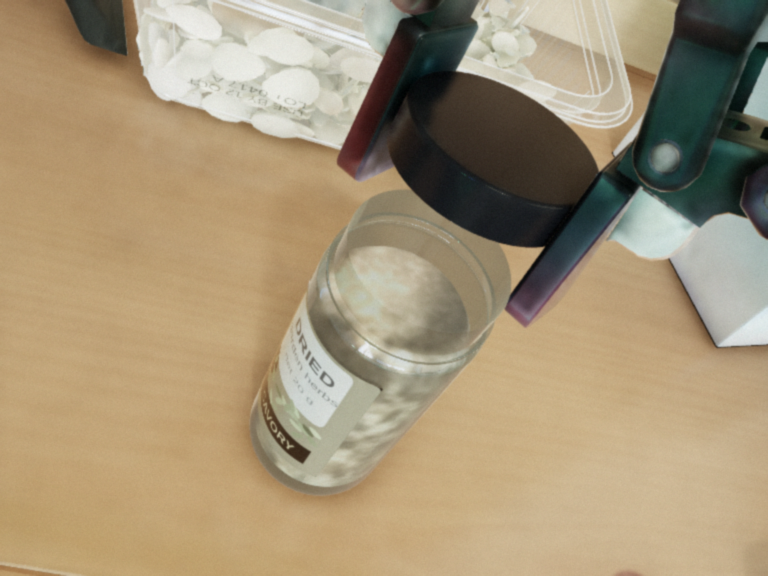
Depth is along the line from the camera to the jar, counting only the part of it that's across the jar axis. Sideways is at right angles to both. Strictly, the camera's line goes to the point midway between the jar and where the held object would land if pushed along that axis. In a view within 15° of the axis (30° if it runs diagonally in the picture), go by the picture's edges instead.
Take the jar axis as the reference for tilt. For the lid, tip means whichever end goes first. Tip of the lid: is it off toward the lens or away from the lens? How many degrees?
Toward the lens, 8°

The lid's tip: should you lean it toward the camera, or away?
away

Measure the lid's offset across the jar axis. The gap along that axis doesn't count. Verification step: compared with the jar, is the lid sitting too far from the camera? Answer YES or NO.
YES

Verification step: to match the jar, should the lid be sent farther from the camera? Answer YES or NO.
NO
